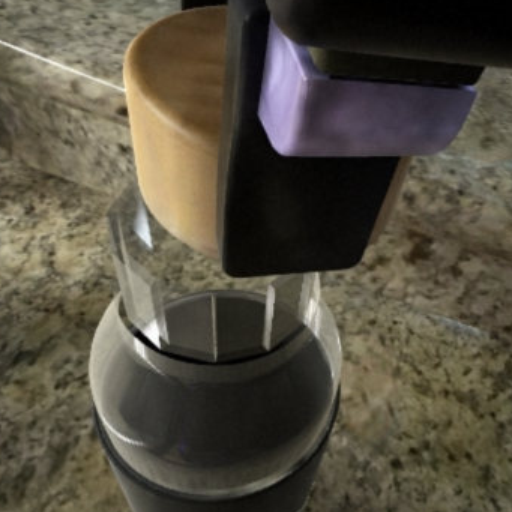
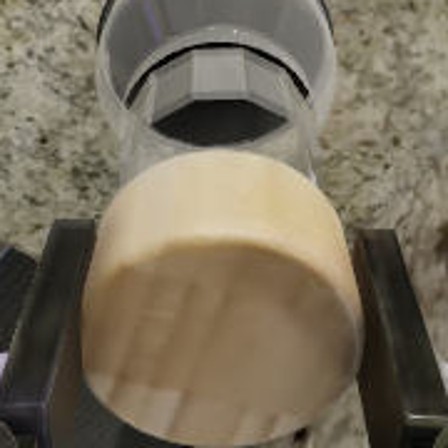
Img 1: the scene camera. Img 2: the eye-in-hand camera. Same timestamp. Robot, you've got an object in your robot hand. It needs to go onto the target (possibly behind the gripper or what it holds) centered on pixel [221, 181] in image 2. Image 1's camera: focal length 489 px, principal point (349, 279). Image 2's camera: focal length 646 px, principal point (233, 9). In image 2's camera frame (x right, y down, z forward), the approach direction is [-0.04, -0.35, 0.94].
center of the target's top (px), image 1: (220, 218)
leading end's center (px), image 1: (273, 179)
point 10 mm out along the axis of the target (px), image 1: (219, 179)
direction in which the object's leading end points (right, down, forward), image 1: [-0.20, 0.64, 0.74]
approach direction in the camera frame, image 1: [-0.18, 0.66, 0.73]
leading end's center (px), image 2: (220, 253)
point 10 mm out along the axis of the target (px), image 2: (222, 212)
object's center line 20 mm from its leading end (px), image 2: (220, 337)
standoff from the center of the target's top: 9.3 mm
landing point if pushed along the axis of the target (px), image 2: (219, 222)
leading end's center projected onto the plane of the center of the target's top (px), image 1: (270, 214)

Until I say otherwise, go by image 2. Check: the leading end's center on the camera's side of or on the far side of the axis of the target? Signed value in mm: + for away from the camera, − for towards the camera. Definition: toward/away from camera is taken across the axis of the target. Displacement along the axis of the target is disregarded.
+10.3

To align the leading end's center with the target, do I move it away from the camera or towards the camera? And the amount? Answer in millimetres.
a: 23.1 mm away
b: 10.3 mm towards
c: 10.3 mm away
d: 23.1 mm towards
b

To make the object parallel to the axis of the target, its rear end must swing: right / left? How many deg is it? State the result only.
right, 1.4°

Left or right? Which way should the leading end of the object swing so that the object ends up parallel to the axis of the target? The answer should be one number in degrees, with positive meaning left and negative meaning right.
+1.4

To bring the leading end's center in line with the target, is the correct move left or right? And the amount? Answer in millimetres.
right, 0.7 mm

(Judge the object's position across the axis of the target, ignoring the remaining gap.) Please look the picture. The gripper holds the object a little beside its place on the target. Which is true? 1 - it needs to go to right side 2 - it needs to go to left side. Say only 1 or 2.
1

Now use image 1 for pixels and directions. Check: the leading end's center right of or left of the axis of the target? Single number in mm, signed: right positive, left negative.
+10.2

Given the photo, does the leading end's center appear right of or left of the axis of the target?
right
